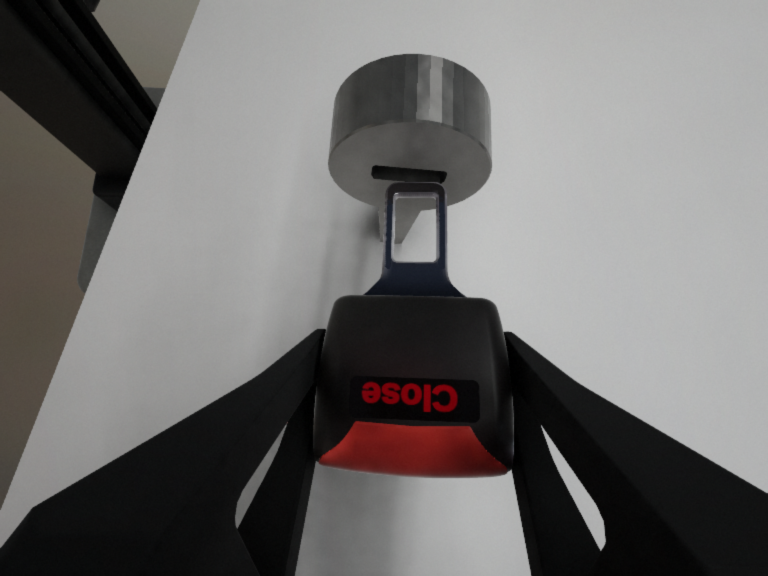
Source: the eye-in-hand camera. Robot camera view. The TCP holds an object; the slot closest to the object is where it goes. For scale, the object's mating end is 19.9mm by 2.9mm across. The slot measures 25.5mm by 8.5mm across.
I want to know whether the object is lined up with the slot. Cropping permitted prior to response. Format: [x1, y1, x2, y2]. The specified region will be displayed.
[240, 90, 600, 450]
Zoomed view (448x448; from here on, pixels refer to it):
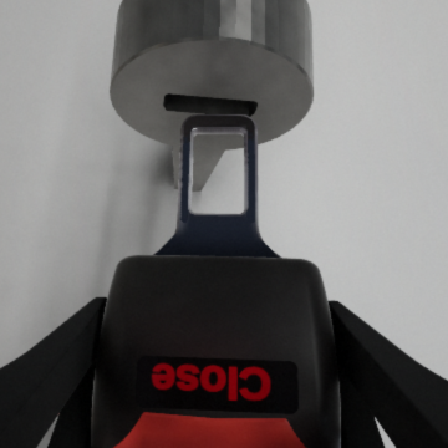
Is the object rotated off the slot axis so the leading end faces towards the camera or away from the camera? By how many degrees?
3° away
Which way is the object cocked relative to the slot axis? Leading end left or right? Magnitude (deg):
1° left
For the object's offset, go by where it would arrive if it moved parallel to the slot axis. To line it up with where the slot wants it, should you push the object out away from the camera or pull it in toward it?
Push out
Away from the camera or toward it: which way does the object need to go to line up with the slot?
away
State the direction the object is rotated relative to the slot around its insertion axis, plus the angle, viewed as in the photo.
counterclockwise, 8°
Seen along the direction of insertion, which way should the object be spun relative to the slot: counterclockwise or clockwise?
It should be spun clockwise.
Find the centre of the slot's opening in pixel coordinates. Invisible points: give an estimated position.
[210, 106]
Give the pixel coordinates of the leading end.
[219, 116]
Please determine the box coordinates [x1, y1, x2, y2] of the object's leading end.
[185, 113, 253, 119]
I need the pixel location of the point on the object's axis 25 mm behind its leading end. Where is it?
[217, 203]
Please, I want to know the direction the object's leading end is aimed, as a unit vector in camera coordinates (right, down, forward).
[0.04, -0.95, 0.31]
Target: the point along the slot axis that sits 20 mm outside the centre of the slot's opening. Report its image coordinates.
[207, 173]
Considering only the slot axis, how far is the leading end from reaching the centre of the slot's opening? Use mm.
5.1 mm
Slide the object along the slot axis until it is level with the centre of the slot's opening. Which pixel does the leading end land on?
[219, 99]
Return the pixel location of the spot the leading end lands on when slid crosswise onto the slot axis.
[209, 122]
